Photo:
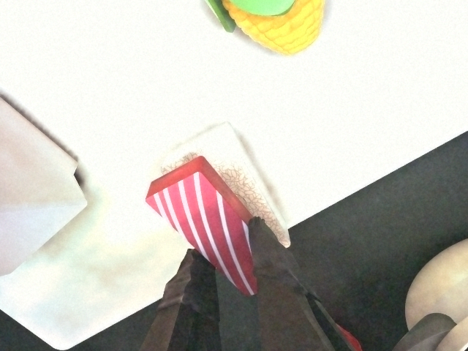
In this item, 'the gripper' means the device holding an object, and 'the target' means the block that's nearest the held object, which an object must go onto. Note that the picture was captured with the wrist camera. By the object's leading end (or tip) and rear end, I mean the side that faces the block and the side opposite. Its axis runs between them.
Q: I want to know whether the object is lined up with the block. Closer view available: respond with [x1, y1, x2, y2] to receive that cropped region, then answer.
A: [40, 60, 330, 350]
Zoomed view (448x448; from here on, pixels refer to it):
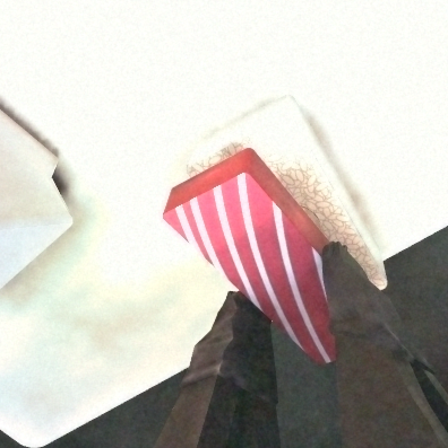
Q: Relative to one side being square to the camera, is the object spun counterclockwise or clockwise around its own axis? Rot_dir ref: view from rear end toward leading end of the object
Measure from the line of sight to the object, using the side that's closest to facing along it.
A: Counterclockwise
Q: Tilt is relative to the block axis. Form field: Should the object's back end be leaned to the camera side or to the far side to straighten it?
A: The back end should be leaned 12° to the camera side.
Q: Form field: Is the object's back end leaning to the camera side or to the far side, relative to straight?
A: The back end leans 12° to the far side.
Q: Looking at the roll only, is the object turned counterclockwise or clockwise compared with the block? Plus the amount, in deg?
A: 3° counterclockwise
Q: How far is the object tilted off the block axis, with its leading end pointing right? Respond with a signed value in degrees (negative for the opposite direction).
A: -2
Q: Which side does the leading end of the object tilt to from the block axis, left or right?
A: Left
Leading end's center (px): (290, 256)
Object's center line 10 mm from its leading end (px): (289, 283)
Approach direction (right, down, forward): [0.03, -0.44, 0.90]
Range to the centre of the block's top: 16.1 cm
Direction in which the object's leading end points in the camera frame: [0.01, -0.61, 0.79]
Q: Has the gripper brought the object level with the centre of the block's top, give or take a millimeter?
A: No
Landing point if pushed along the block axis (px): (292, 231)
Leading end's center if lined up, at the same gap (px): (290, 256)
